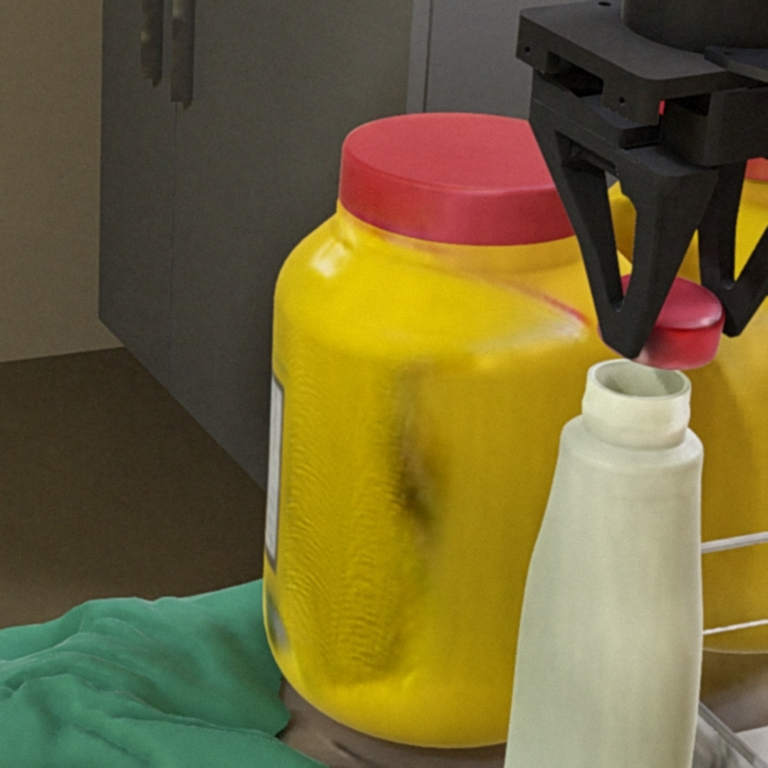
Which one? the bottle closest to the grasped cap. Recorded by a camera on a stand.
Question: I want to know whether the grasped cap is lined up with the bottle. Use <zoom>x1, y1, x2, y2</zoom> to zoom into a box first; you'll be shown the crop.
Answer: <zoom>490, 230, 750, 490</zoom>
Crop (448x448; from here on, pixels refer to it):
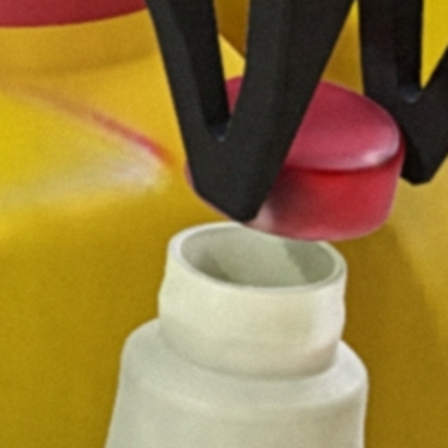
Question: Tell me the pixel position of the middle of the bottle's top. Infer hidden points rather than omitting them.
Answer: (257, 255)
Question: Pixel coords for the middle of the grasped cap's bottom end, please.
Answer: (288, 186)
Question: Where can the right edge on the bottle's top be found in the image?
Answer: (347, 265)
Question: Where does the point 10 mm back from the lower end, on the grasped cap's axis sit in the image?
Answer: (298, 138)
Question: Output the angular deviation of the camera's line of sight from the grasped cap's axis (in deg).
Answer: 61°
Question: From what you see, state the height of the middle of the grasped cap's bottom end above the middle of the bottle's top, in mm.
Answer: 16 mm
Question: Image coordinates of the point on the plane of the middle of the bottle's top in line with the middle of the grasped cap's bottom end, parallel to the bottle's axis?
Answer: (278, 268)
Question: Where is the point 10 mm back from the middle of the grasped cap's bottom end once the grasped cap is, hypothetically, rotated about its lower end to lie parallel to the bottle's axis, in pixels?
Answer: (294, 135)
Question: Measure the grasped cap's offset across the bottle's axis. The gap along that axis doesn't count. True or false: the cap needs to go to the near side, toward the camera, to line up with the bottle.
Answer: False
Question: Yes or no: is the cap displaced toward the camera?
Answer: Yes
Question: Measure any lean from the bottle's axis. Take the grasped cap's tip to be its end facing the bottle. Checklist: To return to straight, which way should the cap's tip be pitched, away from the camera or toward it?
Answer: The tip should be pitched 7° toward the camera.
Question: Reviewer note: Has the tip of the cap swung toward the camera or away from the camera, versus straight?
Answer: The tip has swung 7° away from the camera.
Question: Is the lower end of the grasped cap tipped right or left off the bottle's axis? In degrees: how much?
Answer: Left, 5°
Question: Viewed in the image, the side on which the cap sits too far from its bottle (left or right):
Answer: Right
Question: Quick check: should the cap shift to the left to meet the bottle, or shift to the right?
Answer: It should shift to the left.
